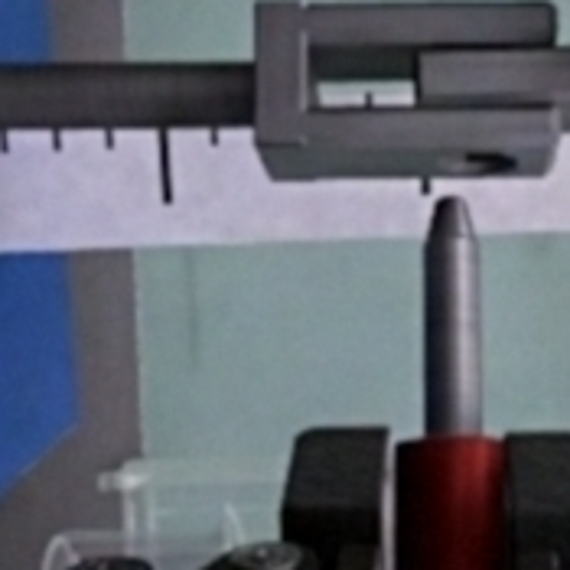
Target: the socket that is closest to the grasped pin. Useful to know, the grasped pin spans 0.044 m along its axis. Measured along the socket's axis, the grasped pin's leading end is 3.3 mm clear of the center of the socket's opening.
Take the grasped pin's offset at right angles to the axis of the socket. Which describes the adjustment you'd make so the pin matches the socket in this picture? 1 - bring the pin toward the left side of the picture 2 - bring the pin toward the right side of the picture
2
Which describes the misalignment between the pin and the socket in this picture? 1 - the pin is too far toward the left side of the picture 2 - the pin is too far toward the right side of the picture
1
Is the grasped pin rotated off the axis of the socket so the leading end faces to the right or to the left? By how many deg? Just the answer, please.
0°
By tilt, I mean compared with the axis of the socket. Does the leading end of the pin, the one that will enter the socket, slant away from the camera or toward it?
away
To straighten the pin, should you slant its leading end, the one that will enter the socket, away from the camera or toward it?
toward
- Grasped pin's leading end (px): (450, 198)
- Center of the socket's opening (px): (478, 162)
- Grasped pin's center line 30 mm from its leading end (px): (454, 543)
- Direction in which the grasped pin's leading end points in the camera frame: [-0.02, -0.97, 0.24]
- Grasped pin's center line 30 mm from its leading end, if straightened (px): (454, 545)
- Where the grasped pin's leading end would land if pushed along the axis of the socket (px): (449, 162)
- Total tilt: 4°
